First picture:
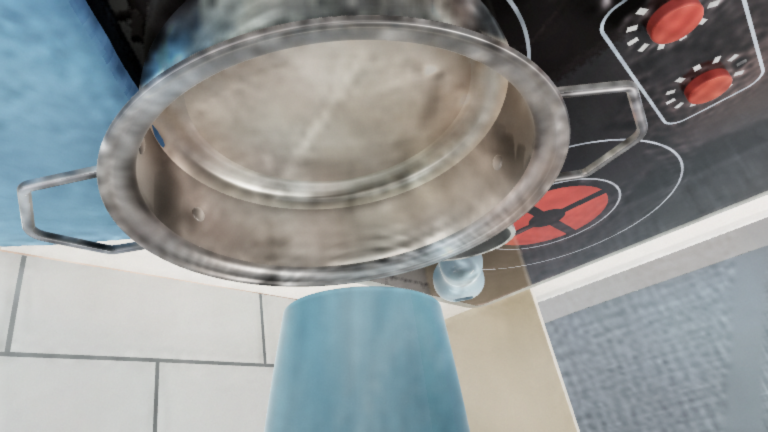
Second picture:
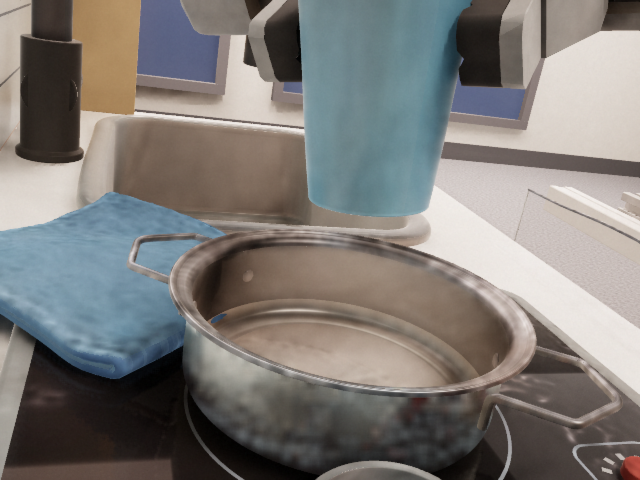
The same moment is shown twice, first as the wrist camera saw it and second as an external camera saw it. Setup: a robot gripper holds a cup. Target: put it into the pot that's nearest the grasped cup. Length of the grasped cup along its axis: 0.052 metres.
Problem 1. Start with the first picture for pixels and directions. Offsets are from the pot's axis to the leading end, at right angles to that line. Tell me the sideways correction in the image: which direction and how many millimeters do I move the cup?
Left, 0.9 mm

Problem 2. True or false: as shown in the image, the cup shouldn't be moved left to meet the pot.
False

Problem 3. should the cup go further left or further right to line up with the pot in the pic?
further left

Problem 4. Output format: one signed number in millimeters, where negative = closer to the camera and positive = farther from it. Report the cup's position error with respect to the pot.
0.7

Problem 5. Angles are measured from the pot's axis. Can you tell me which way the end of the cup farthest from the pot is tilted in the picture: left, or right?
Left

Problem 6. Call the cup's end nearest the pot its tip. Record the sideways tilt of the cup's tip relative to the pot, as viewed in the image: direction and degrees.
Right, 6°
